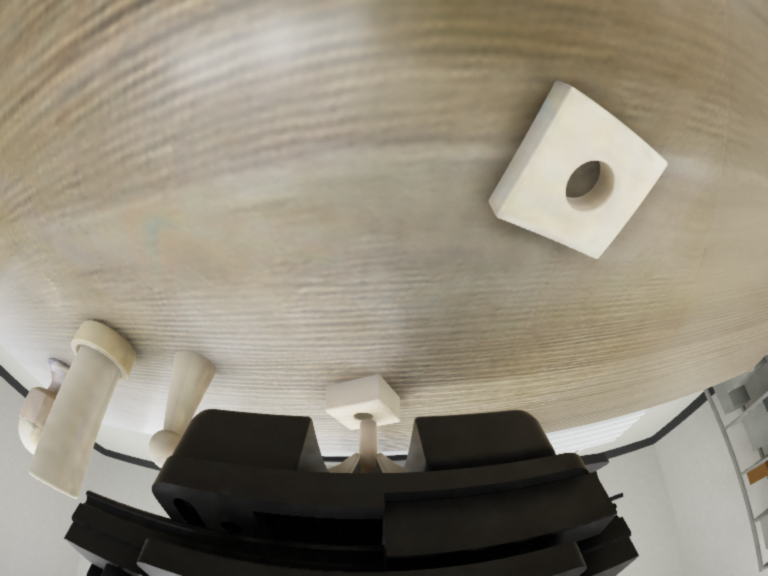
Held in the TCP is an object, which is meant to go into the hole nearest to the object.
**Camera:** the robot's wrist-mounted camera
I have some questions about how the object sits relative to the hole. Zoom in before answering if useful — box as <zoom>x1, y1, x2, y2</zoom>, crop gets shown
<zoom>310, 390, 420, 500</zoom>
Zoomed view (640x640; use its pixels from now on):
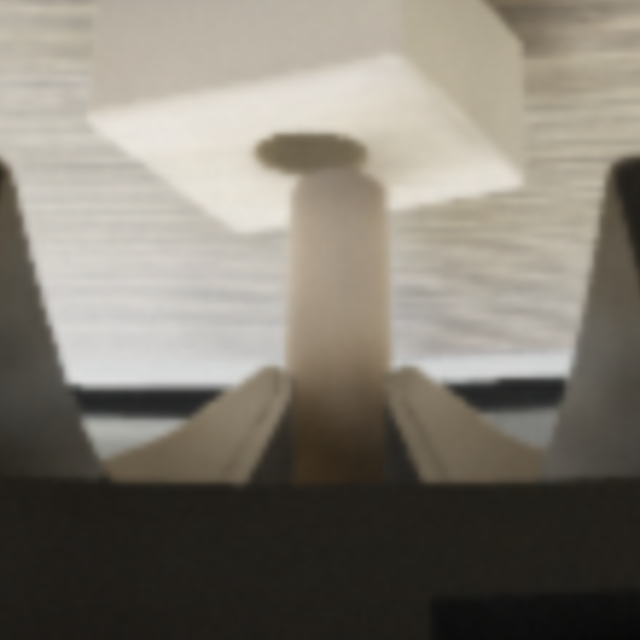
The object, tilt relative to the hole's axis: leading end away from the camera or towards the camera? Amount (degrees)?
away, 21°
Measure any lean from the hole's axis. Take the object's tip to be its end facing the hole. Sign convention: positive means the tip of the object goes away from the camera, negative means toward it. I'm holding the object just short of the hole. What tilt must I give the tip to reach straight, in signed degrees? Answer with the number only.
-21
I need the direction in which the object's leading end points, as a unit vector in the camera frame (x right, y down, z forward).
[-0.03, -0.39, 0.92]
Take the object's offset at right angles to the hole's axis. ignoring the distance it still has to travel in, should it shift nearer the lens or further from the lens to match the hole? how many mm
nearer the lens, 3.4 mm
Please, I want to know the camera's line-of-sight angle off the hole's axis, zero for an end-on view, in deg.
66°
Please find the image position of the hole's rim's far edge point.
[311, 179]
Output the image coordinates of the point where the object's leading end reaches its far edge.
[338, 230]
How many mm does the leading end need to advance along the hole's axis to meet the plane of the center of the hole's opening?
2.4 mm
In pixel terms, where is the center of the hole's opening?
[311, 157]
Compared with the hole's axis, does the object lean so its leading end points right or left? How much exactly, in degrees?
0°
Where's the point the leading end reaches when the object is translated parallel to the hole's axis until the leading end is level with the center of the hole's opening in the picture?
[339, 173]
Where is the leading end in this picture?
[338, 197]
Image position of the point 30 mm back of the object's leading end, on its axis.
[336, 464]
